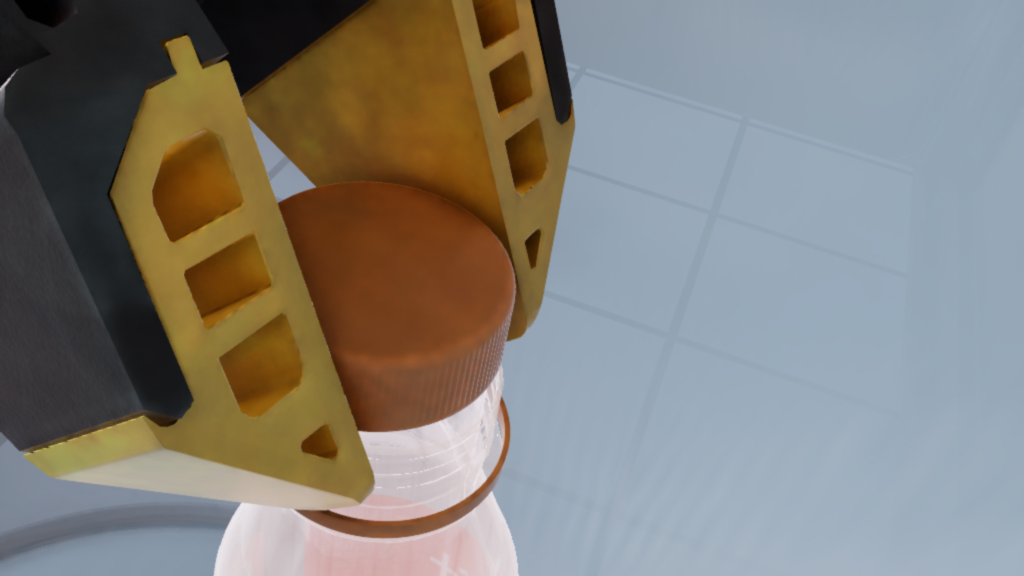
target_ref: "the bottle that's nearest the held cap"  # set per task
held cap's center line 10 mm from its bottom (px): [377, 279]
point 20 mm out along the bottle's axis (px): [400, 264]
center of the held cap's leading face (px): [372, 328]
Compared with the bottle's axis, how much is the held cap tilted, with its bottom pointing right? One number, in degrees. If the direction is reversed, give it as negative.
-1
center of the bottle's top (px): [390, 365]
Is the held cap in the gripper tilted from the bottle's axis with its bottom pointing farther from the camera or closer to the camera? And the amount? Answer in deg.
farther, 1°
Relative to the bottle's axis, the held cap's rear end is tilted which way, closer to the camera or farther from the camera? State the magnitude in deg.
closer, 1°
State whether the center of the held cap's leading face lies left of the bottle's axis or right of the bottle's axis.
left
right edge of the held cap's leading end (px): [504, 341]
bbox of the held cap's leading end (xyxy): [234, 241, 503, 433]
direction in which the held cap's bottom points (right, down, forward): [-0.17, 0.73, 0.66]
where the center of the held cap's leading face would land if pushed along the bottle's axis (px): [371, 343]
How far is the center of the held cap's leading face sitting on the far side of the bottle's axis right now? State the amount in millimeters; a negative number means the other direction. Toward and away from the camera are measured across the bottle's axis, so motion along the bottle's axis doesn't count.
4
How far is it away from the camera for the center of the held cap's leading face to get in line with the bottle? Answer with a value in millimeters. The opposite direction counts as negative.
-4
